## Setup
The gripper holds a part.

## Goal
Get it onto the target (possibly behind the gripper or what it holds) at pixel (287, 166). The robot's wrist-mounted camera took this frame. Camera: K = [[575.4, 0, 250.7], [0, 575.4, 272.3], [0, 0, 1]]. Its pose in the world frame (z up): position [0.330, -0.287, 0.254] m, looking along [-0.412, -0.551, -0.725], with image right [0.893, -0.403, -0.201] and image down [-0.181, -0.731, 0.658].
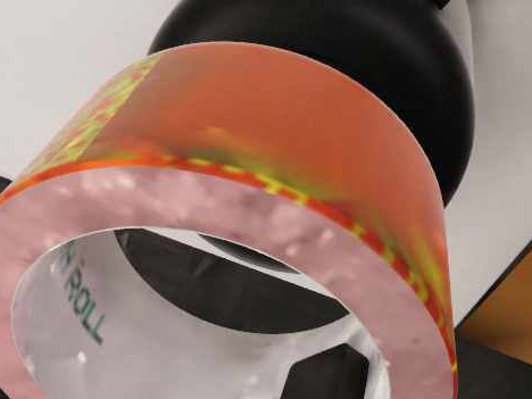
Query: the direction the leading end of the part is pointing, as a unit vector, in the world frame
[-0.01, -0.01, -1.00]
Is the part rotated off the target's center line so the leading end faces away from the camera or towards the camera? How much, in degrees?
away, 1°
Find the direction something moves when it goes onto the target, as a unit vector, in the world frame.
[0.00, 0.00, -1.00]
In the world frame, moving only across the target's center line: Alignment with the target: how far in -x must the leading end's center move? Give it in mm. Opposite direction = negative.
1
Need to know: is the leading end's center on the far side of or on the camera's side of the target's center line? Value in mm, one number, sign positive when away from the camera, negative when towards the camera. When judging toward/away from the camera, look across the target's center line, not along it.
-9
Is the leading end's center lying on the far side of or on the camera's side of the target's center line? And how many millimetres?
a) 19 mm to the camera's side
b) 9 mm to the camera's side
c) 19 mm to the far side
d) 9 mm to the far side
b
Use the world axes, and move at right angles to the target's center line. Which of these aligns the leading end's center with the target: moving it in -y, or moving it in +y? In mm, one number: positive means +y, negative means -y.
-10
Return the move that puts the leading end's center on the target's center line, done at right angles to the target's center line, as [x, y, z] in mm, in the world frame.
[-0.9, -10.3, 0.0]
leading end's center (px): [245, 233]
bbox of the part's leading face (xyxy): [65, 40, 444, 359]
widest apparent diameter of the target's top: 247 px
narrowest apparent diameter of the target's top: 213 px
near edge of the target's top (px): [325, 49]
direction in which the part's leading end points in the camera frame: [0.20, -0.65, 0.73]
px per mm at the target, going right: 3.0
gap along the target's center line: 50 mm
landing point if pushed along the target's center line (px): [277, 139]
